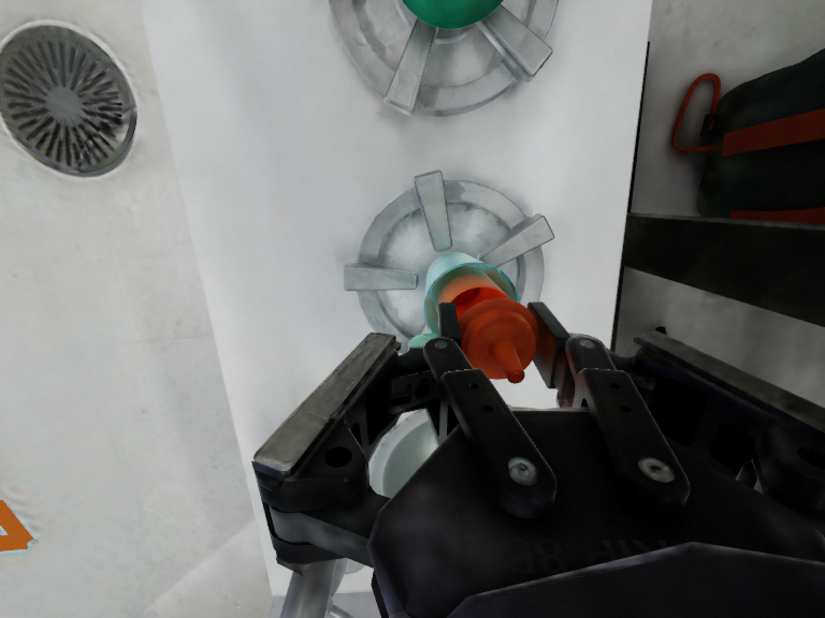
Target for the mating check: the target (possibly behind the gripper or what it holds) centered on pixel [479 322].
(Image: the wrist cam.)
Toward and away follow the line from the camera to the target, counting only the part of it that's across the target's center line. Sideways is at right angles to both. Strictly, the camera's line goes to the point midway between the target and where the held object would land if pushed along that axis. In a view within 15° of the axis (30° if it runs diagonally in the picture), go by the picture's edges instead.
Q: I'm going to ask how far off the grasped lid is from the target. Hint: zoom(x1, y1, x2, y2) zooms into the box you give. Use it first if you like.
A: zoom(370, 220, 550, 400)
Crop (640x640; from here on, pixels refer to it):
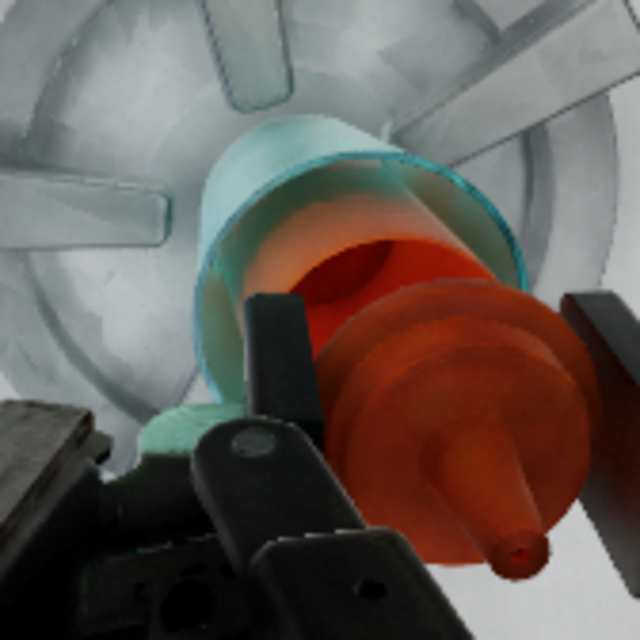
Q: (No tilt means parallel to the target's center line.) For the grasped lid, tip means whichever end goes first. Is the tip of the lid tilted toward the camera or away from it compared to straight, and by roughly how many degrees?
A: Toward the camera, 5°
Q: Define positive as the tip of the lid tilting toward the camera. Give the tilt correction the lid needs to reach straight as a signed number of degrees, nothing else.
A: -5
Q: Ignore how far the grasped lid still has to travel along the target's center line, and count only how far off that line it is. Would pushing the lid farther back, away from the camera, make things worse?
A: Yes
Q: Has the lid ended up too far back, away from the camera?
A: Yes
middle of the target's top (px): (390, 364)
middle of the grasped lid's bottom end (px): (444, 417)
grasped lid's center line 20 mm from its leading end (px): (492, 503)
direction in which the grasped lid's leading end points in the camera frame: [-0.04, -0.38, 0.93]
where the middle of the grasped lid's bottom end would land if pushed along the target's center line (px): (413, 367)
